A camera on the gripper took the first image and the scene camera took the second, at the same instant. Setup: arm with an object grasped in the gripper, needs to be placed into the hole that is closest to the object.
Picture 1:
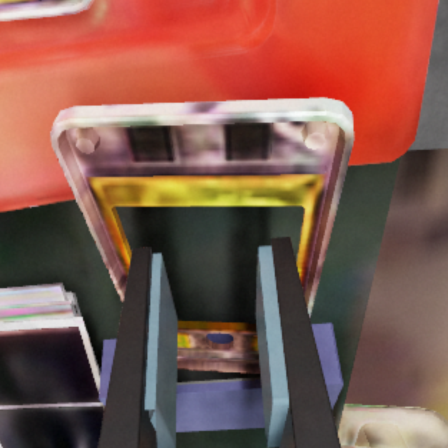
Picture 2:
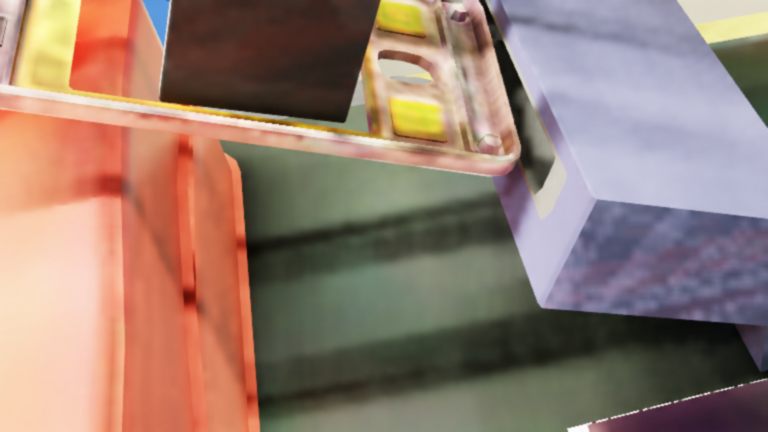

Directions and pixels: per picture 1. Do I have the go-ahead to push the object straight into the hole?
No. Twist the object 7 degrees counterclockwise, as seen from its back end. Move the object 2.1 mm left. Then guide it straight in.
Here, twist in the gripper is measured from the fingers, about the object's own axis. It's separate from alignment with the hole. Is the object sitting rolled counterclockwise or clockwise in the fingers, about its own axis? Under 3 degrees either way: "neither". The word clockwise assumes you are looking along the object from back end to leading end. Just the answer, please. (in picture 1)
clockwise
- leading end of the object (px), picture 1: (222, 365)
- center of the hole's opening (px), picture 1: (216, 368)
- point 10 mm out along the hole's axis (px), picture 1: (214, 355)
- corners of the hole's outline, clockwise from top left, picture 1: (141, 361), (293, 351), (296, 375), (140, 384)
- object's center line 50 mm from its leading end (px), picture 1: (213, 280)
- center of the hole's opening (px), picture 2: (507, 88)
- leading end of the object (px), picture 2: (496, 80)
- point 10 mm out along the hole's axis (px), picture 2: (456, 80)
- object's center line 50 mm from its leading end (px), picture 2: (226, 36)
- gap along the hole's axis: 1.4 mm
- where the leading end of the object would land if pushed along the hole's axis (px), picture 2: (504, 82)
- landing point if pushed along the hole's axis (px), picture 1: (222, 367)
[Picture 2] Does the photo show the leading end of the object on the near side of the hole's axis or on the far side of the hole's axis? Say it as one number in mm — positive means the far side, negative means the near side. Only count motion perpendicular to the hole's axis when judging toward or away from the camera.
1.9
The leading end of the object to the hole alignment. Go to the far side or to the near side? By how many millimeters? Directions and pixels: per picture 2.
near side, 1.9 mm
